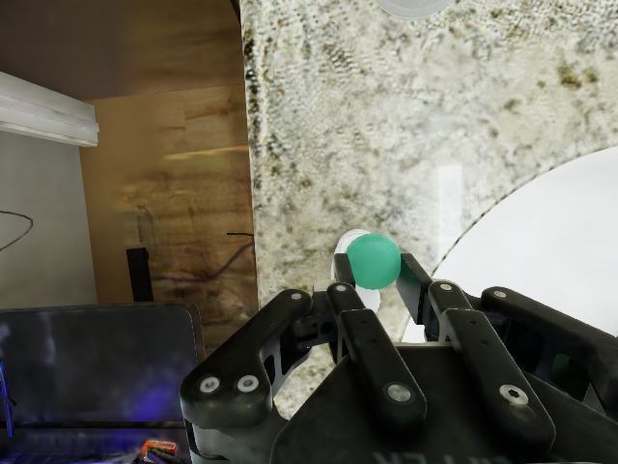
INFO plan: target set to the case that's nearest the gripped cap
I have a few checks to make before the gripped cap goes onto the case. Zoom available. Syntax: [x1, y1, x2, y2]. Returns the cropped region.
[310, 210, 410, 310]
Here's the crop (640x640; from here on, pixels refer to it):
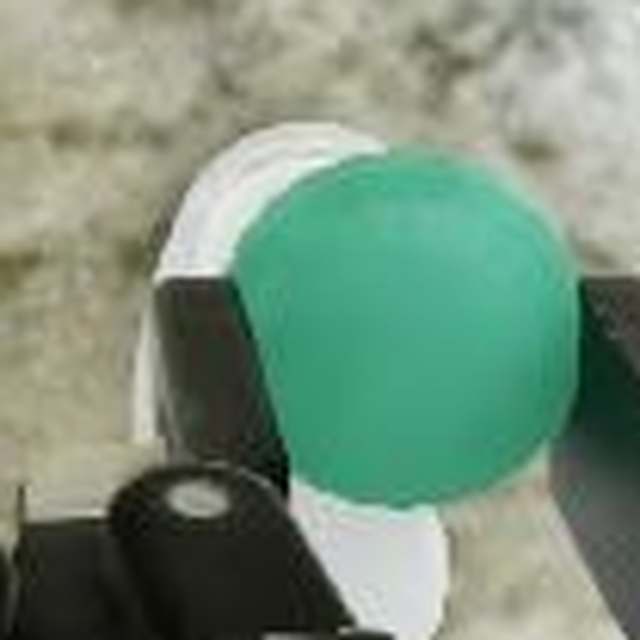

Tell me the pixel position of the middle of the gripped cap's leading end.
(394, 316)

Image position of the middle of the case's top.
(311, 274)

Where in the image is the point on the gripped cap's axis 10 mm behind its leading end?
(409, 364)

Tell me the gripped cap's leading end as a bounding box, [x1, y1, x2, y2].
[213, 145, 578, 478]

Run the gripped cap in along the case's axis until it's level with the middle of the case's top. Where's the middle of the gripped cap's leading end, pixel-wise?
(373, 260)

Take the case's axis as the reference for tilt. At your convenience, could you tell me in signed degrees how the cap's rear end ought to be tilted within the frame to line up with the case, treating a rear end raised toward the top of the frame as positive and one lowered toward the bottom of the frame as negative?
+12°

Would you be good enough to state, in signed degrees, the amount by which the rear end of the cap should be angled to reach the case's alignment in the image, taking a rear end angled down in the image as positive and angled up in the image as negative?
-12°

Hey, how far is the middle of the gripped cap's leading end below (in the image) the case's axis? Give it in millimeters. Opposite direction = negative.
-1.6
